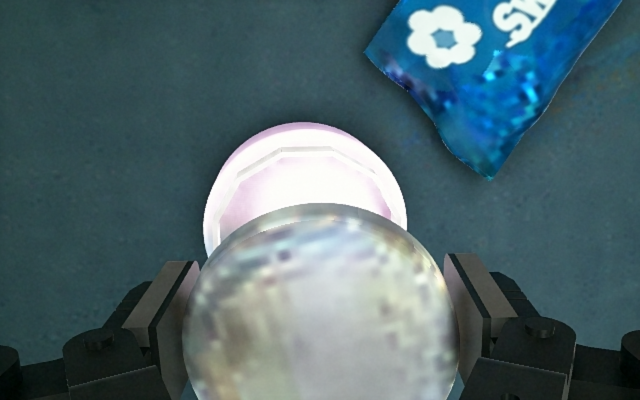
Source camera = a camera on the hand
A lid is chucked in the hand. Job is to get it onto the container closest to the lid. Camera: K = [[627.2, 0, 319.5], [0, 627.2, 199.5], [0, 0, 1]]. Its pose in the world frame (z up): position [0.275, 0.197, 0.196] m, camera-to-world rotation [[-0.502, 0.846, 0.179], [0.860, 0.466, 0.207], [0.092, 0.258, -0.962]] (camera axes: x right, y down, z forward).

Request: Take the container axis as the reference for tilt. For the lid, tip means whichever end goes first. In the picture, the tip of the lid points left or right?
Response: right
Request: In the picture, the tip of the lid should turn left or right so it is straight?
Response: left
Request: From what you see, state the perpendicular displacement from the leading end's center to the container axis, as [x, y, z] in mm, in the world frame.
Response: [-6.5, -3.9, 0.0]
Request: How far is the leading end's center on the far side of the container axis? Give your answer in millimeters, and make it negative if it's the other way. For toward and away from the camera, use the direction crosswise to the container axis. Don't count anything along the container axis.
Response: 7.4
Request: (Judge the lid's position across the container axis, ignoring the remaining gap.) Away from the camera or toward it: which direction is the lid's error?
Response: Away from the camera.
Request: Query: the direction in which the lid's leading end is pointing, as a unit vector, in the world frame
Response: [-0.08, 0.06, -1.00]
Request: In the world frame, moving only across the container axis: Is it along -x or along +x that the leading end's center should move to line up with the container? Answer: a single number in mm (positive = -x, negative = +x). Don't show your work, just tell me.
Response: 6.5
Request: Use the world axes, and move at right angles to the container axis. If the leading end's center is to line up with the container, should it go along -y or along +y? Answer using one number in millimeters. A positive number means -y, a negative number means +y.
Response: 3.9
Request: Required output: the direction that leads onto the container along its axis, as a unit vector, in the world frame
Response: [0.00, 0.00, -1.00]
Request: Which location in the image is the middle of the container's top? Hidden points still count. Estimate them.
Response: [308, 244]
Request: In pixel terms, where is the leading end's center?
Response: [321, 328]
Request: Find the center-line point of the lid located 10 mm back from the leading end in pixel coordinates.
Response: [321, 351]
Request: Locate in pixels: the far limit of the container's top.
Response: [326, 330]
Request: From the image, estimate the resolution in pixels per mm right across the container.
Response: 3.6
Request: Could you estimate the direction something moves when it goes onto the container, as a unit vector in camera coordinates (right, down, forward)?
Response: [-0.09, -0.26, 0.96]
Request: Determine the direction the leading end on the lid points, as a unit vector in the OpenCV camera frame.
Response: [0.00, -0.29, 0.96]
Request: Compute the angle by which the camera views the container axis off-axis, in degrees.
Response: 20°
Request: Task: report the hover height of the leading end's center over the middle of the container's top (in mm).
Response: 36.5 mm
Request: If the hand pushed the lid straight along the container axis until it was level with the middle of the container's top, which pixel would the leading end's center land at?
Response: [308, 270]
